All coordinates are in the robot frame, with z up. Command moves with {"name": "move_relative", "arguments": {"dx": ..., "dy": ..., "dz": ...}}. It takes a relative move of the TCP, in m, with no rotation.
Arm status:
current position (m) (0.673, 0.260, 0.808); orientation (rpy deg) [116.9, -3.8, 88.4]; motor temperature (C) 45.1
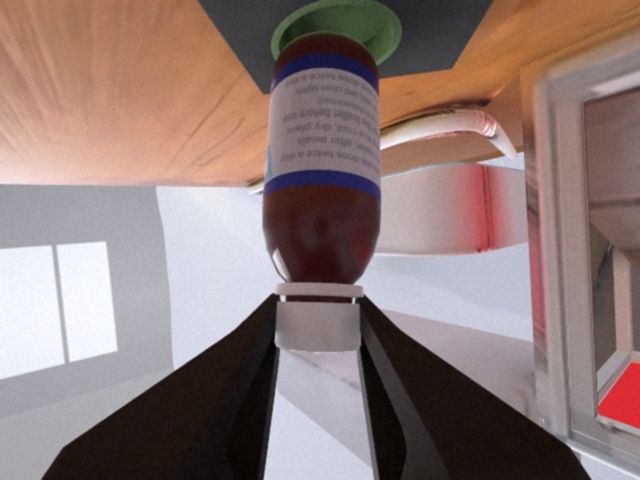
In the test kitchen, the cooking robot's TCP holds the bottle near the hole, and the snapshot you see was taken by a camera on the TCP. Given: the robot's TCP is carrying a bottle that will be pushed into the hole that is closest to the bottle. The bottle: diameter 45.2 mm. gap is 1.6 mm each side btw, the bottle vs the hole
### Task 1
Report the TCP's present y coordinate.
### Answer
0.260

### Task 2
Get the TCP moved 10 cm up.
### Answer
{"name": "move_relative", "arguments": {"dx": 0.000, "dy": 0.000, "dz": 0.100}}

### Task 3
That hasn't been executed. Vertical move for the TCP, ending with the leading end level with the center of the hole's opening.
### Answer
{"name": "move_relative", "arguments": {"dx": 0.000, "dy": 0.000, "dz": -0.010}}
